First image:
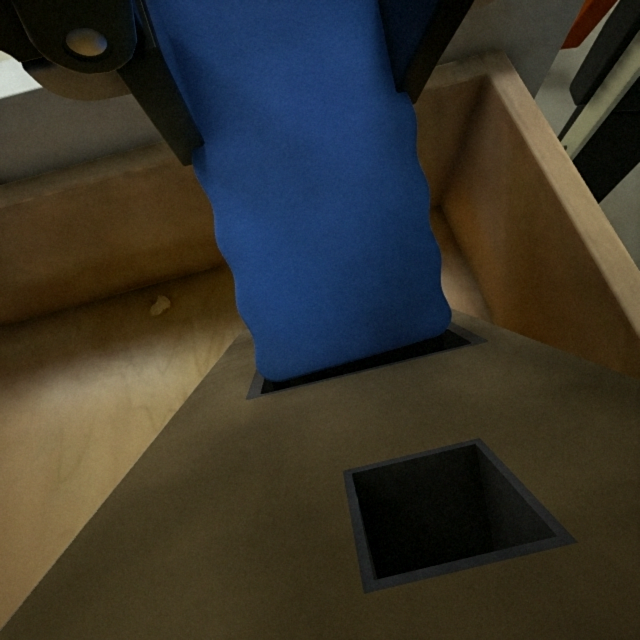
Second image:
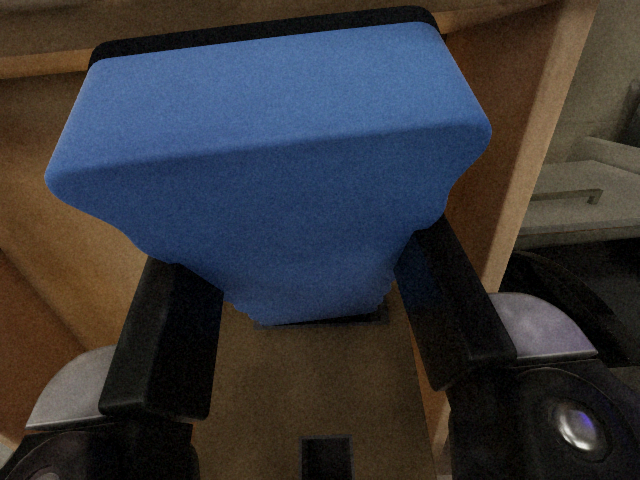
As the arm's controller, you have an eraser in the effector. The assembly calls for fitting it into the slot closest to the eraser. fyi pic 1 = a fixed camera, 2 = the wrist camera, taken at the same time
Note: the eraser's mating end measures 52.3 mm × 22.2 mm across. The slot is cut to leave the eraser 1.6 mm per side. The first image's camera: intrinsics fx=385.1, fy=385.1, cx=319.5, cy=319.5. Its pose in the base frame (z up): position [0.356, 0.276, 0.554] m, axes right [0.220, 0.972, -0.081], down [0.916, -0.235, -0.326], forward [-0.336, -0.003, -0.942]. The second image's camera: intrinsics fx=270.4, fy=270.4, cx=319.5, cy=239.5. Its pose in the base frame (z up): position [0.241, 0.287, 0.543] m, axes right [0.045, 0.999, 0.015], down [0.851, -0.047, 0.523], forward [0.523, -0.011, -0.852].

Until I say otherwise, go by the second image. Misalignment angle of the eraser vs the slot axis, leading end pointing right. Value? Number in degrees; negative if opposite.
1
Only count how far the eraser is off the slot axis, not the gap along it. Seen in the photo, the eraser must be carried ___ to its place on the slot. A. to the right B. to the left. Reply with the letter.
A
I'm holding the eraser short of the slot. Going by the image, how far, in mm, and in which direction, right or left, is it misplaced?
2 mm, left
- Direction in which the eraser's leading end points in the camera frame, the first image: [0.25, 0.94, 0.22]
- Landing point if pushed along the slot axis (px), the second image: (317, 297)
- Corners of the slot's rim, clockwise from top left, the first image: (267, 365), (439, 324), (474, 343), (258, 395)
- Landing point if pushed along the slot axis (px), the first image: (354, 357)
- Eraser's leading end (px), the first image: (352, 349)
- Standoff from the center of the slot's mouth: 2 mm
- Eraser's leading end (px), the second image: (316, 295)
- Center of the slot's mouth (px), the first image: (359, 355)
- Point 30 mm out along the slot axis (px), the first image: (335, 250)
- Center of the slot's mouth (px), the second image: (320, 296)
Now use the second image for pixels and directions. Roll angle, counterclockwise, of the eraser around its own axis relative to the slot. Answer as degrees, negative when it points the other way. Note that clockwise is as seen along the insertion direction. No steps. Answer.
4
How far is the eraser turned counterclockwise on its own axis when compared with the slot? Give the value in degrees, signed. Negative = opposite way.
4
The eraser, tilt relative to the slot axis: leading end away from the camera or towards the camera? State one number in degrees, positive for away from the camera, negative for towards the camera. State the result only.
2
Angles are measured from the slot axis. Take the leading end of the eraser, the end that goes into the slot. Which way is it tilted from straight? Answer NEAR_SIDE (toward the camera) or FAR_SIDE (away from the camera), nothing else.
FAR_SIDE
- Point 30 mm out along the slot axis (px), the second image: (317, 273)
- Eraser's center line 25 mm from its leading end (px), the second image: (312, 279)
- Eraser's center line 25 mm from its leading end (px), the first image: (330, 262)
